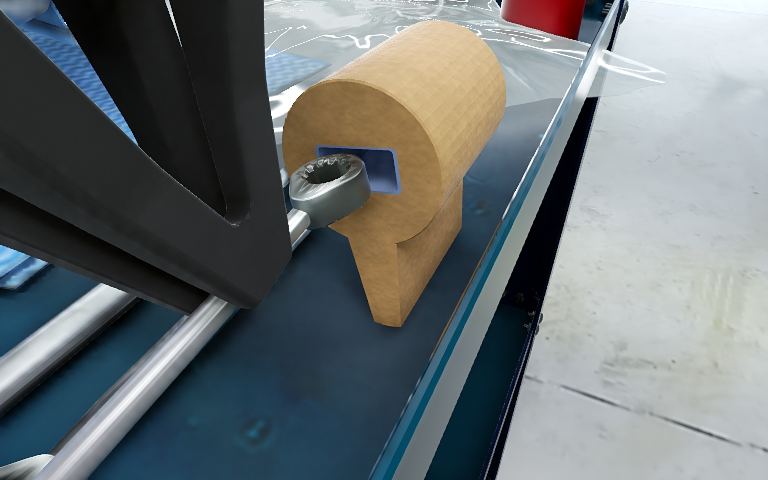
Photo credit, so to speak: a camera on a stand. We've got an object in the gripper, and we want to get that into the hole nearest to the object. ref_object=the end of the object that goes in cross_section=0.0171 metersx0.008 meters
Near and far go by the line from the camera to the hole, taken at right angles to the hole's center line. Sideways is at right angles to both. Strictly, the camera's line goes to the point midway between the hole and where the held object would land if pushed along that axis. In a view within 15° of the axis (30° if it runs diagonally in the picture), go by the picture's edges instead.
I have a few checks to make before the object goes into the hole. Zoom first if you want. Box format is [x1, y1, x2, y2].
[140, 50, 450, 360]
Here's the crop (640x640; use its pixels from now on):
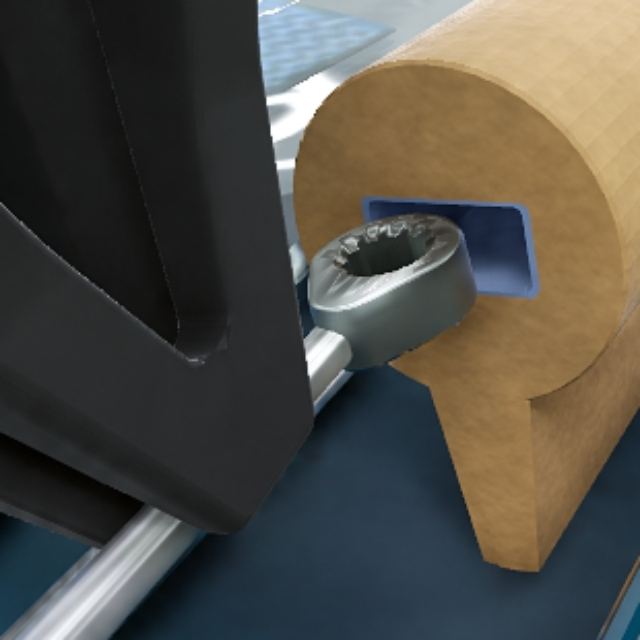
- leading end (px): (429, 242)
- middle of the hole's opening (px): (449, 247)
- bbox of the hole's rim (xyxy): [366, 200, 533, 295]
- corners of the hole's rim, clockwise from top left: (366, 200), (521, 207), (533, 295), (384, 282)
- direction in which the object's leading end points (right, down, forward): [0.40, -0.59, 0.70]
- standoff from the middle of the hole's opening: 1.2 mm
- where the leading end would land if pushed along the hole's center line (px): (434, 238)
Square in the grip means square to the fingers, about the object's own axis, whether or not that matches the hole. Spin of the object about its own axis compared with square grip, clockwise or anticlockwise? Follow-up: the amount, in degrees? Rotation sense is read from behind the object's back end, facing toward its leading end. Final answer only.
clockwise, 8.2°
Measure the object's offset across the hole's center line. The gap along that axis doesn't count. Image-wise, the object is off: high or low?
High
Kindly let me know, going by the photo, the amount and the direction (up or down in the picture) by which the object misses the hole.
Up, 1.9 mm
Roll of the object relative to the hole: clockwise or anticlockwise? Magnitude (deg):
anticlockwise, 1.9°
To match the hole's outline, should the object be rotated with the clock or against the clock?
with
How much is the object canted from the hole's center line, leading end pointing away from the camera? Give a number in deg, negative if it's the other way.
-2.2
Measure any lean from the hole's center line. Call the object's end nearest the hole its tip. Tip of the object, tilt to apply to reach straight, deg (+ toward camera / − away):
-2.2°
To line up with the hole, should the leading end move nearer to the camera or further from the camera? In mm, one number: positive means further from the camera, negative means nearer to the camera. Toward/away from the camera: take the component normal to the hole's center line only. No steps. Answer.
-0.7
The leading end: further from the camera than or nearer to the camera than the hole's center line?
further
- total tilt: 4.1°
